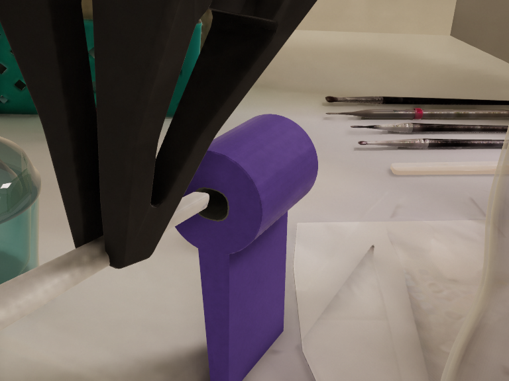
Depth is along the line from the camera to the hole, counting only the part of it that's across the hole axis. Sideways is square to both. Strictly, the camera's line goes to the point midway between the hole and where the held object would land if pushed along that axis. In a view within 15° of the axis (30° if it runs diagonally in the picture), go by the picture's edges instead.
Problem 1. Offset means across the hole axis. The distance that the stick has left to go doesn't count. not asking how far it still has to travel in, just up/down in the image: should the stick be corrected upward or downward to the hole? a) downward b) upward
a
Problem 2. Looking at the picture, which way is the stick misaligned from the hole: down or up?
Up
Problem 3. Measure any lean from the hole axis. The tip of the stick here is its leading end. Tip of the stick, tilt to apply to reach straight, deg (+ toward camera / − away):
3°
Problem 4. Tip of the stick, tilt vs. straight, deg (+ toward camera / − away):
-3°
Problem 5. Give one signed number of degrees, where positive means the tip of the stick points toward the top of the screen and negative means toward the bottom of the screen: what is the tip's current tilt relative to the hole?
-3
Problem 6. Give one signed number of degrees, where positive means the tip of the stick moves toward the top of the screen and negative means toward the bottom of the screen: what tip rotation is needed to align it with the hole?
3
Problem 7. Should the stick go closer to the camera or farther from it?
Farther
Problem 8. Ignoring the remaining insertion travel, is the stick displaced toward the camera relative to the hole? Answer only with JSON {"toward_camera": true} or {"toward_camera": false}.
{"toward_camera": true}
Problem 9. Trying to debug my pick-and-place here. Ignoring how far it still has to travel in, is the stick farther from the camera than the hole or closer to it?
Closer
